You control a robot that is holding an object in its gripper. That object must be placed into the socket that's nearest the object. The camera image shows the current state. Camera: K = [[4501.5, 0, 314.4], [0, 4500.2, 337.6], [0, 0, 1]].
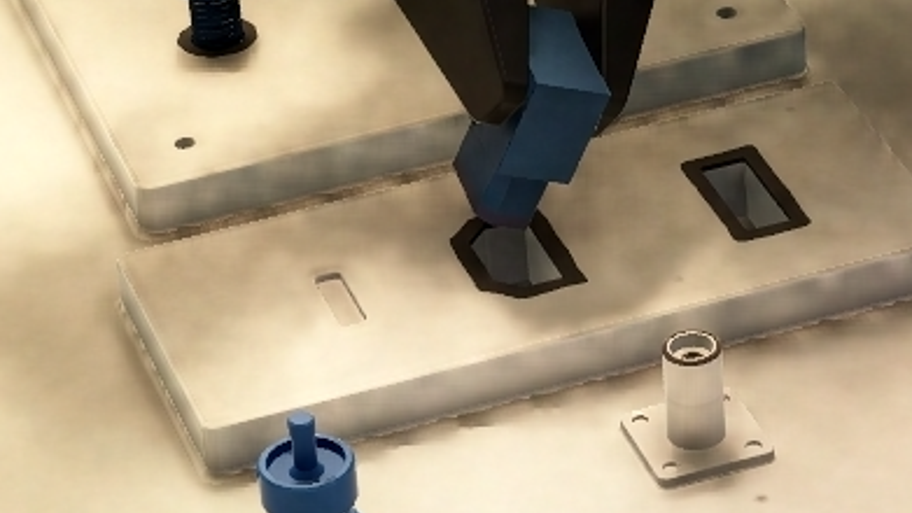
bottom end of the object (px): (487, 192)
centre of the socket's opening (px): (512, 253)
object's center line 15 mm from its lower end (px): (524, 111)
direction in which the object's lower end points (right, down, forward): [-0.34, 0.77, 0.54]
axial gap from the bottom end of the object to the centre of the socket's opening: 9.6 mm
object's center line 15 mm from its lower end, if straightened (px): (480, 106)
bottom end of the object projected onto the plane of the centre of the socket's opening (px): (491, 246)
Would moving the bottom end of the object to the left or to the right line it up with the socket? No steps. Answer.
right
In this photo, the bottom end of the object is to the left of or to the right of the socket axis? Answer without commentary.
left
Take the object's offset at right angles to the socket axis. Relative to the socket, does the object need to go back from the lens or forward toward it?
Forward toward the lens, 2.2 mm.
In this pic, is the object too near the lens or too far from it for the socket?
Too far
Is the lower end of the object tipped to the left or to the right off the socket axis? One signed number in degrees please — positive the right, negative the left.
-25
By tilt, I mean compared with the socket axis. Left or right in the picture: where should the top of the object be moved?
Left
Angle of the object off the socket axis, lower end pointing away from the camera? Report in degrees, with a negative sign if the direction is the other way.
1
